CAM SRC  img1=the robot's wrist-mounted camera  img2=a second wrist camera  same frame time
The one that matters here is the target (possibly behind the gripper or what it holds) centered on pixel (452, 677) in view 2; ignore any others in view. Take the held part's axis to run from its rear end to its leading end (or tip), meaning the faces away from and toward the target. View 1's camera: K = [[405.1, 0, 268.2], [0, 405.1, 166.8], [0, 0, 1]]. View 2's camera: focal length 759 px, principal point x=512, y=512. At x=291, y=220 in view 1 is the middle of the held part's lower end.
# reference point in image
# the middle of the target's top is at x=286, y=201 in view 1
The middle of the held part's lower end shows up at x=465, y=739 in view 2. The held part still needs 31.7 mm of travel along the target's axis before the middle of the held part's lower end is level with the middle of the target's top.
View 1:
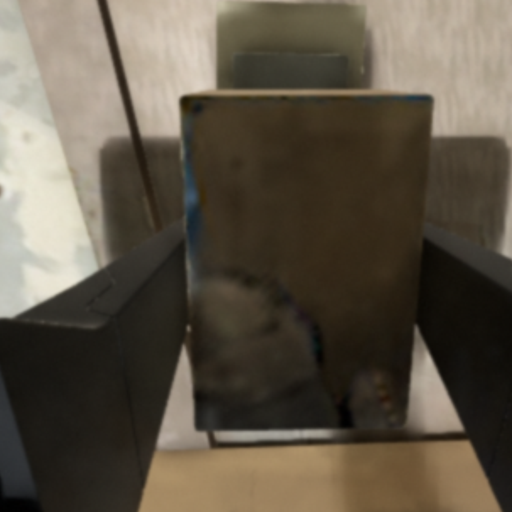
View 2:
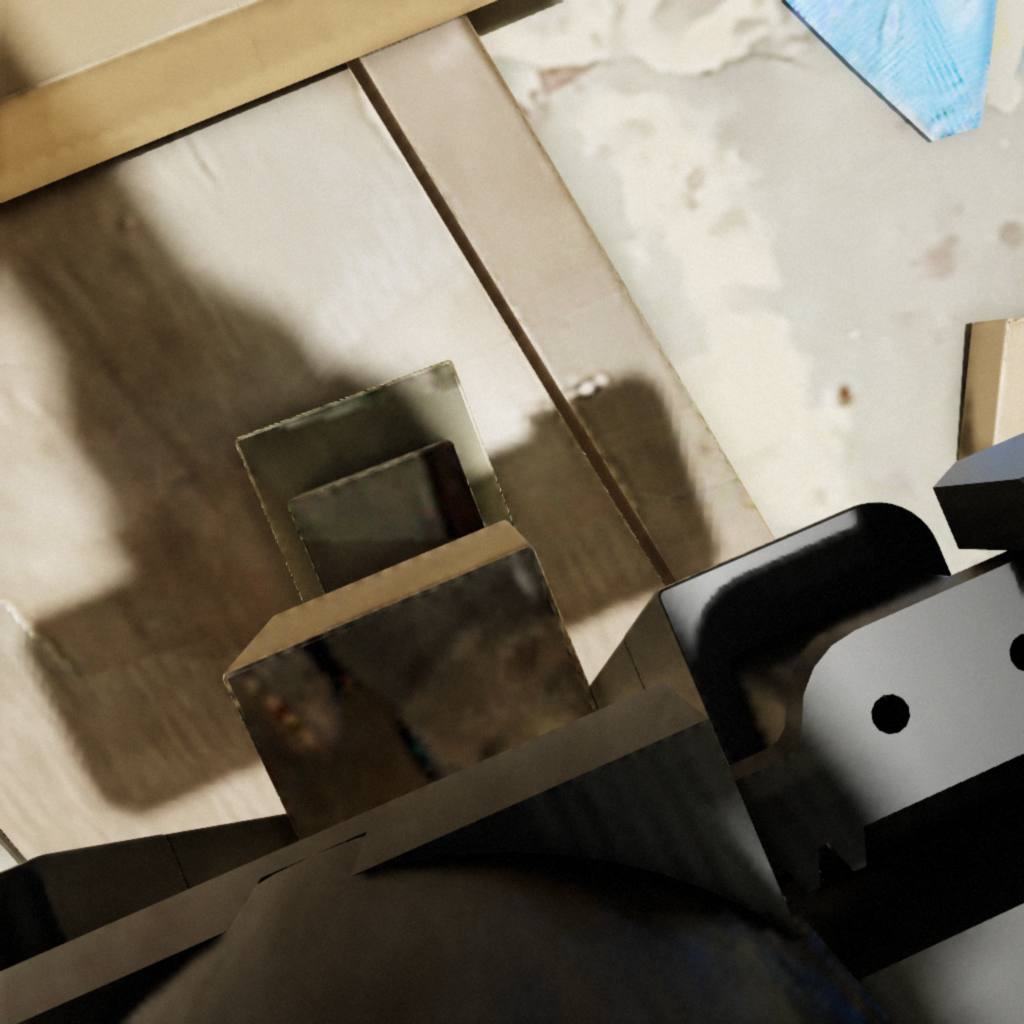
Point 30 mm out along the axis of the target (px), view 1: x=291, y=228
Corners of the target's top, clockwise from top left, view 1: x=231, y=50, x=350, y=53, x=333, y=331, x=230, y=329
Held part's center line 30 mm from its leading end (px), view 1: x=301, y=263
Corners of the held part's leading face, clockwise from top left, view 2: x=269, y=616, x=507, y=517, x=643, y=852, x=424, y=951
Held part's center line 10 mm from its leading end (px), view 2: x=467, y=760
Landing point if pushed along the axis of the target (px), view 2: x=457, y=687
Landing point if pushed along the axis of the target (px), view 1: x=286, y=193

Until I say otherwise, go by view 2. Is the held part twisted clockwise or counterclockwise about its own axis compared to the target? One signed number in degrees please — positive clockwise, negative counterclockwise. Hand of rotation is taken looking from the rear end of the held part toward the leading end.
-1

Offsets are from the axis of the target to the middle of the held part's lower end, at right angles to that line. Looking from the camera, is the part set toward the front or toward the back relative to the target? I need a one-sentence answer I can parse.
It is set toward the back.

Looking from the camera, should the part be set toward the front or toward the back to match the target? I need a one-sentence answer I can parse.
It should be set toward the front.

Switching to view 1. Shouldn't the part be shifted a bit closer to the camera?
No

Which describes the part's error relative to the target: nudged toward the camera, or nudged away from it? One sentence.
It's nudged toward the camera.

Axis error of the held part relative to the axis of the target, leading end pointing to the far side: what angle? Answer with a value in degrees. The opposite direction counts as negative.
-1
